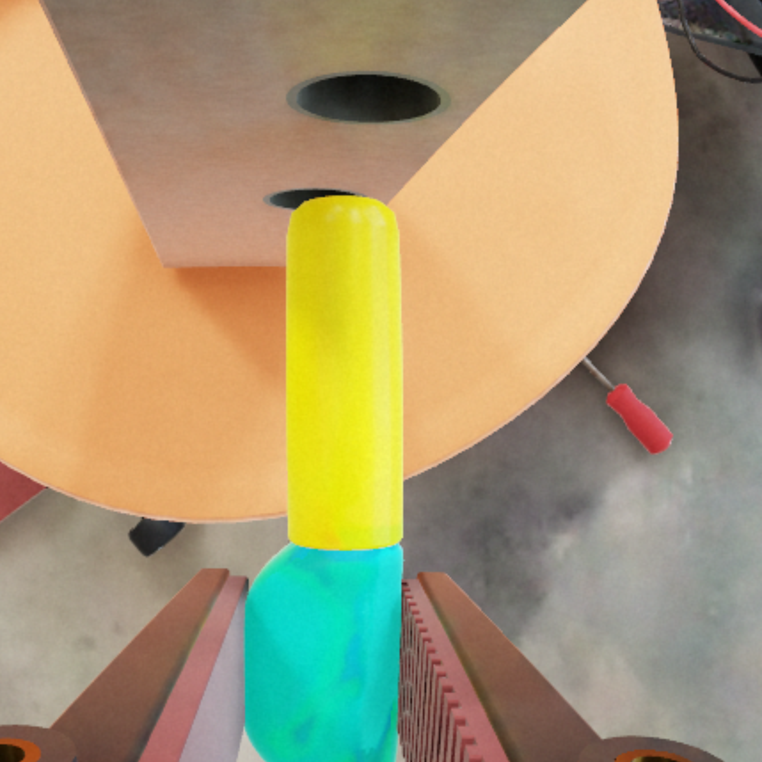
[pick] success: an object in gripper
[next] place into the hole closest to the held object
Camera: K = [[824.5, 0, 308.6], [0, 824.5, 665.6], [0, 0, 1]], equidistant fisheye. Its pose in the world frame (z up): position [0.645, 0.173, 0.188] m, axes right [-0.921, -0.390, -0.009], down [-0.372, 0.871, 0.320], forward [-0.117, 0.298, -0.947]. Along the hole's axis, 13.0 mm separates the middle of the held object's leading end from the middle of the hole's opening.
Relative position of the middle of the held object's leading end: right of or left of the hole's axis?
left
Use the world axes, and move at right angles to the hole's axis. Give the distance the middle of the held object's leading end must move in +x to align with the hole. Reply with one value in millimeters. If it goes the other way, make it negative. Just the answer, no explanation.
-2.9
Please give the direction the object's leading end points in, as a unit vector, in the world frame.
[0.40, -0.92, 0.01]
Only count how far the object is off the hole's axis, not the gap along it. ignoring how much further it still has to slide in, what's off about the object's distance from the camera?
it's too far
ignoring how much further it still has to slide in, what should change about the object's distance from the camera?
make it closer
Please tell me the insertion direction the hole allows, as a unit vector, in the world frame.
[0.38, -0.92, 0.00]
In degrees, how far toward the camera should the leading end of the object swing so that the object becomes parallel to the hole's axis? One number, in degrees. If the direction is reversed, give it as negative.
-0.7
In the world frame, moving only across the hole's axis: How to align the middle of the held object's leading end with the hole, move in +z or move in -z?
+z
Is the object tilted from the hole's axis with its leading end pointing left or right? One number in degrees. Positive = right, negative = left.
-1.0
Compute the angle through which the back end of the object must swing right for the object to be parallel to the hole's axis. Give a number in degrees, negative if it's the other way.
-1.0
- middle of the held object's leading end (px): (342, 200)
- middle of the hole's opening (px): (368, 100)
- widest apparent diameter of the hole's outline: 145 px
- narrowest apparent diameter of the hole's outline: 47 px
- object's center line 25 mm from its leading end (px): (344, 372)
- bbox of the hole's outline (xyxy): [295, 74, 440, 122]
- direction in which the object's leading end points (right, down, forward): [-0.01, -0.94, -0.33]
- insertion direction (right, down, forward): [0.01, -0.95, -0.32]
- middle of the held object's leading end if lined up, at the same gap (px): (368, 188)
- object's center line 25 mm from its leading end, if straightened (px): (341, 371)
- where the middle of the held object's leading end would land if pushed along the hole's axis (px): (343, 116)
